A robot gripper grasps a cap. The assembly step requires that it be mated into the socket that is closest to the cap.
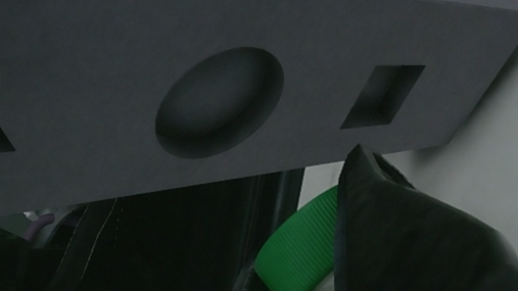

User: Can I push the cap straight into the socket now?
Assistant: Not yet. Tilt the cap's rear end 7.4° toward the camera, pivoting on its leading end. Shift the cap 4.5 mm away from the camera. Then push it straight in.

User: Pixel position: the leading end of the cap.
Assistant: [314, 226]

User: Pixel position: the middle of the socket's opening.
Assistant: [223, 106]

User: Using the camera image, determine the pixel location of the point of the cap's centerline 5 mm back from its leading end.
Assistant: [329, 244]

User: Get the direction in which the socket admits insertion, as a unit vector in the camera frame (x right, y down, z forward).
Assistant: [-0.61, -0.69, 0.39]

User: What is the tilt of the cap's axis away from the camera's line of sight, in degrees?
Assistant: 73.2°

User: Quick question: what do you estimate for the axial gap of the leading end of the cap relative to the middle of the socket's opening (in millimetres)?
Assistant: 41.2 mm

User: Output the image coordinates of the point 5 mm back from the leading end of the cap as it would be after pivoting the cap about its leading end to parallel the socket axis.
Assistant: [329, 243]

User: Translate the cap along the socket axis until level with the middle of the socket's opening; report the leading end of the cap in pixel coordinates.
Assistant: [212, 98]
